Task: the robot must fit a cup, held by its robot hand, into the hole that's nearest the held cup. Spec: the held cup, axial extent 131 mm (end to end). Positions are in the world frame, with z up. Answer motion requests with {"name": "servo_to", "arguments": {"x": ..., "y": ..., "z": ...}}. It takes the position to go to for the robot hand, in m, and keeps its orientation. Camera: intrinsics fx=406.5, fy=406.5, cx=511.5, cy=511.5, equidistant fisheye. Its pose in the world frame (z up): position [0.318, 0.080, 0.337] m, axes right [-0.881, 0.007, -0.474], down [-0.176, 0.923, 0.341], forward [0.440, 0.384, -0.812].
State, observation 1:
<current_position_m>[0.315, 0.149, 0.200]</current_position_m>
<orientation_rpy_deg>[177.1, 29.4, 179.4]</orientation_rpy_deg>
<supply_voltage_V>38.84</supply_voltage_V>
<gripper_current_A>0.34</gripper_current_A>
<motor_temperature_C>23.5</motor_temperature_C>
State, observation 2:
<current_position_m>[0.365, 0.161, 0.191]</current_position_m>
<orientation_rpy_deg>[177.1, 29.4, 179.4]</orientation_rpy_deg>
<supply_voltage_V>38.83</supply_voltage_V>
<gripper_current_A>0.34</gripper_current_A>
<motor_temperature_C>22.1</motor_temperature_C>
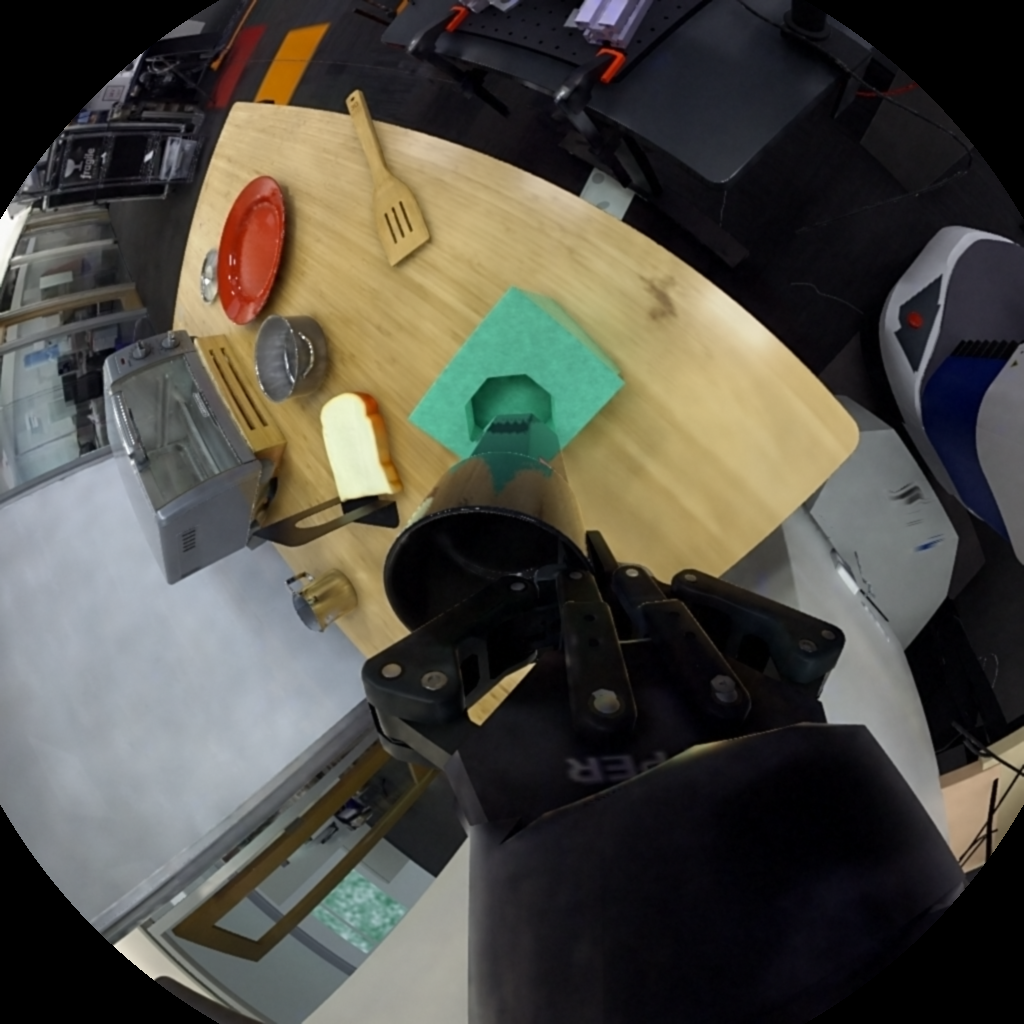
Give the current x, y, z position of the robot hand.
[0.365, 0.161, 0.191]
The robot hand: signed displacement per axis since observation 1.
[0.050, 0.012, -0.009]
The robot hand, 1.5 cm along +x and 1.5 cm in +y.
{"name": "servo_to", "arguments": {"x": 0.380, "y": 0.176, "z": 0.191}}
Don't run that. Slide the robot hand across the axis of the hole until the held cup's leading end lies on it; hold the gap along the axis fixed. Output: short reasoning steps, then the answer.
Now at [0.365, 0.161, 0.191]
Move by [0.003, -0.013, 0.004]
x: 0.365 + 0.003 = 0.368
y: 0.161 - 0.013 = 0.148
z: 0.191 + 0.004 = 0.195
Answer: {"name": "servo_to", "arguments": {"x": 0.368, "y": 0.148, "z": 0.195}}
